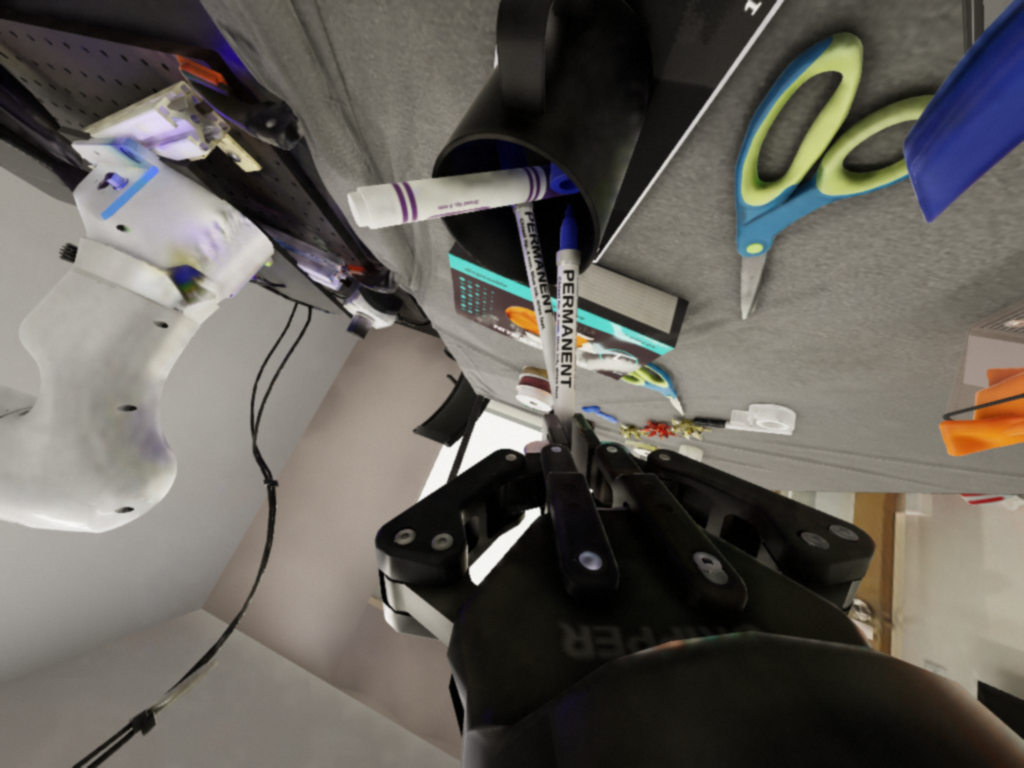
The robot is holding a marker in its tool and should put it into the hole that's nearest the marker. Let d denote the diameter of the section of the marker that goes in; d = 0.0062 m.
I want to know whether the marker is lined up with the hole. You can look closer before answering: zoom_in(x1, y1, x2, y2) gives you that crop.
zoom_in(520, 160, 620, 260)
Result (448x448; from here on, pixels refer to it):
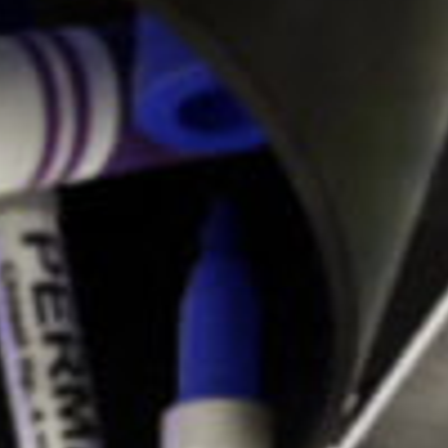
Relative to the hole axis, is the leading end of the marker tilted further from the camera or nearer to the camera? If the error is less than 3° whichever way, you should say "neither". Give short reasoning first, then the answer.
If it were straight, the marker would be seen about 67° from end-on
It's seen about 66° from end-on
Its rear end leans 67 - 66 = 1° nearer to the camera, so its leading end points further from the camera
Answer: neither
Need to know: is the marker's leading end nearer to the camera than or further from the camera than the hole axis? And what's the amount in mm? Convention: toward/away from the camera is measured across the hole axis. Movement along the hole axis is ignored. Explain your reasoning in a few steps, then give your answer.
Leading end at (222, 201), hole at (222, 111)
Gap along the axis ≈ 7.8 mm
Pushed straight in, it lands at (224, 126)
Its miss has a component of 14.8 px further from the camera
Scale that way ≈ 4.66 px/mm
Offset = 14.8 / 4.66 = 3.2 mm
Answer: Further, 3.2 mm
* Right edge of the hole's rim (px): (267, 108)
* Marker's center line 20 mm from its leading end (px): (217, 389)
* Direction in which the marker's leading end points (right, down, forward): [0.01, -1.00, -0.10]
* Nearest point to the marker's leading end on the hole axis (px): (219, 188)
